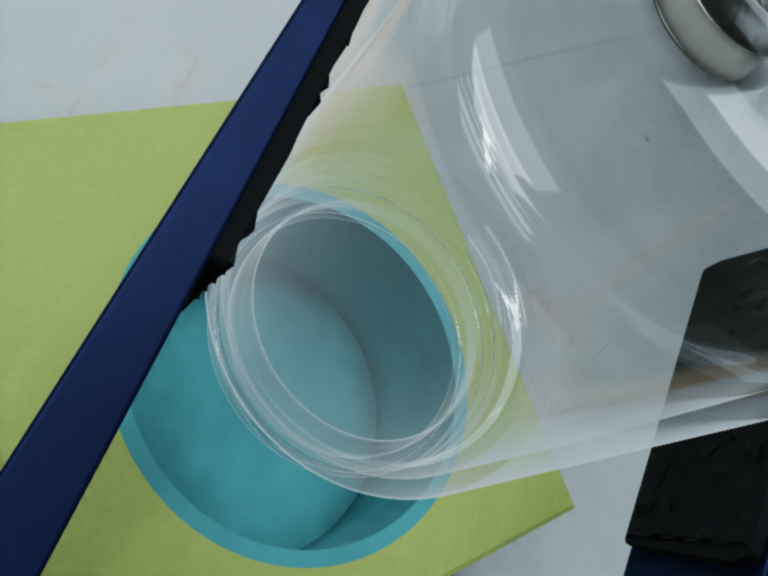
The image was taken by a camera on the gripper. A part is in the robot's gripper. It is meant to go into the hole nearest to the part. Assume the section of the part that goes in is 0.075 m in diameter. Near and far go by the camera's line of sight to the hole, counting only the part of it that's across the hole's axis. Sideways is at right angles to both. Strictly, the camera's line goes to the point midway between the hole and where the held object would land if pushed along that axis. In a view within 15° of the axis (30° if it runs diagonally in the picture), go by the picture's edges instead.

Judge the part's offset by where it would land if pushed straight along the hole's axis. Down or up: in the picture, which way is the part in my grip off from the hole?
up
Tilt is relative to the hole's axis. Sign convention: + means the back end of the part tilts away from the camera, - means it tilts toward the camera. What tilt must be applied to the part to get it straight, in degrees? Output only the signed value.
+3
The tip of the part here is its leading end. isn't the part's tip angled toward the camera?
no
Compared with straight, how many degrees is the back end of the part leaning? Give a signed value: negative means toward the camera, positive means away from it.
-3°
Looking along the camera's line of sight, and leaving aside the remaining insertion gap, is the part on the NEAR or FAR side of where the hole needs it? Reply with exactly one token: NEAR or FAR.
FAR
